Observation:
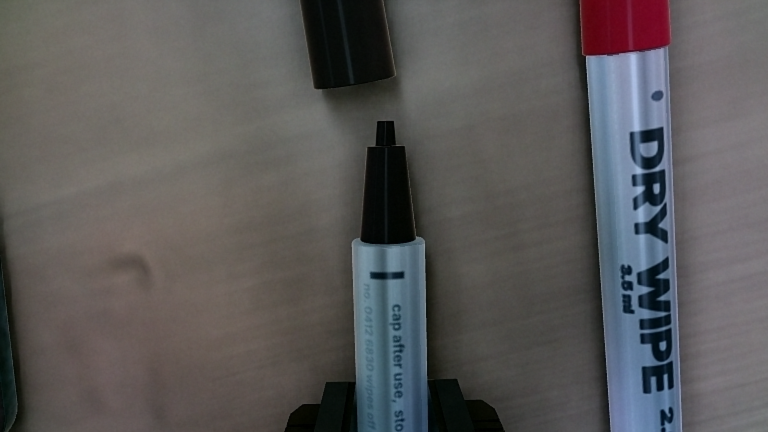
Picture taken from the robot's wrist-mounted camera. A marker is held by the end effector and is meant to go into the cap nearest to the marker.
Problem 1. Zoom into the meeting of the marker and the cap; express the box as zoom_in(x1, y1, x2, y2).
zoom_in(250, 20, 540, 310)
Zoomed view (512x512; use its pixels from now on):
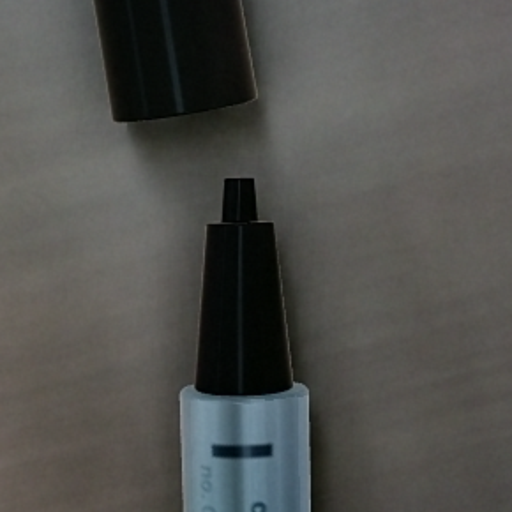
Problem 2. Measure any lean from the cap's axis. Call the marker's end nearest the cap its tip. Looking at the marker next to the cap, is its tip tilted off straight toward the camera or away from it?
Its tip is tilted off away from the camera.
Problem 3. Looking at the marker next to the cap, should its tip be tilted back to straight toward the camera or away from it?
Its tip should be tilted back toward the camera.
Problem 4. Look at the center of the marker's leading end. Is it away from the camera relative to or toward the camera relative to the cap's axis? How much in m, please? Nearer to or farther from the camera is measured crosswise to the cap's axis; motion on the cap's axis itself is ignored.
Hard to tell from this view: somewhere between 0.001 m toward and 0.013 m away. A closer look or another angle would help.
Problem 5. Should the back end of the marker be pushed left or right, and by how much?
Right, 8°
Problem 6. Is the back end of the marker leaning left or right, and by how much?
Left, 8°
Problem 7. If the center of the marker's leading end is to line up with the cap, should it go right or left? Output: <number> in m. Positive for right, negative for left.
-0.005
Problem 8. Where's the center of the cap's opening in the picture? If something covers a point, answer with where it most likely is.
[185, 110]
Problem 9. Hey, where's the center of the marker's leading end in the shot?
[238, 178]
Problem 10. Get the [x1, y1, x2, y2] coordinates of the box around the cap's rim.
[123, 99, 247, 121]
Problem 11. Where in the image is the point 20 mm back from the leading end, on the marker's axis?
[243, 348]
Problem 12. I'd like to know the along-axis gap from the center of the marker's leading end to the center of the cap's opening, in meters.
0.009
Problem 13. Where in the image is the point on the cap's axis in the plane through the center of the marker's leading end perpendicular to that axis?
[198, 187]
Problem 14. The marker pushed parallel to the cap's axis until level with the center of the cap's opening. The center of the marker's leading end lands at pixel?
[226, 102]
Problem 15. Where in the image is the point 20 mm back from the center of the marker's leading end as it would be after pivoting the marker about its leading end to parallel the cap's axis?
[265, 342]
